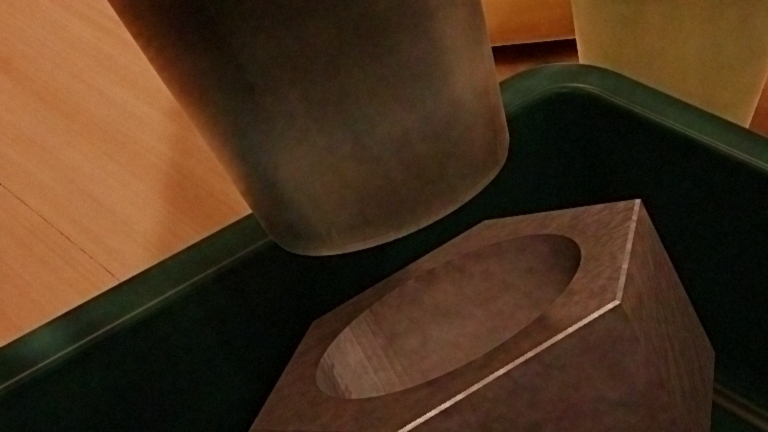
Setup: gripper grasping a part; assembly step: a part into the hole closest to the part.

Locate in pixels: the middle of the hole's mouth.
(446, 312)
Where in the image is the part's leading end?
(391, 191)
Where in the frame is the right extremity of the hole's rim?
(576, 242)
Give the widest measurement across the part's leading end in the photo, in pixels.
252
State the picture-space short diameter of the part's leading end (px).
93
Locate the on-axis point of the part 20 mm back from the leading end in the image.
(356, 111)
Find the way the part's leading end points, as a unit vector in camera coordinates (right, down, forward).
[0.37, 0.85, 0.39]
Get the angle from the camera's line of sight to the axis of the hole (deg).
70
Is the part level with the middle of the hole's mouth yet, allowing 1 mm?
No
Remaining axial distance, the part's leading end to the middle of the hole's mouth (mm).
31 mm
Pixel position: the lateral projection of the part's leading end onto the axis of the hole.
(382, 193)
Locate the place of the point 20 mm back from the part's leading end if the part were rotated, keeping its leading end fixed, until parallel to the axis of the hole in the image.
(348, 111)
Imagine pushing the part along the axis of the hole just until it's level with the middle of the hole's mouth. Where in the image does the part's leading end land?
(455, 311)
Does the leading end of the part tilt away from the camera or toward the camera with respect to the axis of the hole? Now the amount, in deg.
7° away
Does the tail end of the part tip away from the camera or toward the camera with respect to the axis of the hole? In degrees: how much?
7° toward
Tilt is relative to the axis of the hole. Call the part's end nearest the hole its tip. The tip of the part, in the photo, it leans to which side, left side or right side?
left
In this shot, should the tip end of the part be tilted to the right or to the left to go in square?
It should be tilted to the right.
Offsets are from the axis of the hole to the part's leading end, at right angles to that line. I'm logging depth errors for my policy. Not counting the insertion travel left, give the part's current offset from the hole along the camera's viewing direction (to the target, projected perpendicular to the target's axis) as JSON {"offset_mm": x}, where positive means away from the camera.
{"offset_mm": -2}
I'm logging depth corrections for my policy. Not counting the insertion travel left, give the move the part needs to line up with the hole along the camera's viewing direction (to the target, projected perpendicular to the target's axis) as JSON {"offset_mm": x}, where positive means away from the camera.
{"offset_mm": 2}
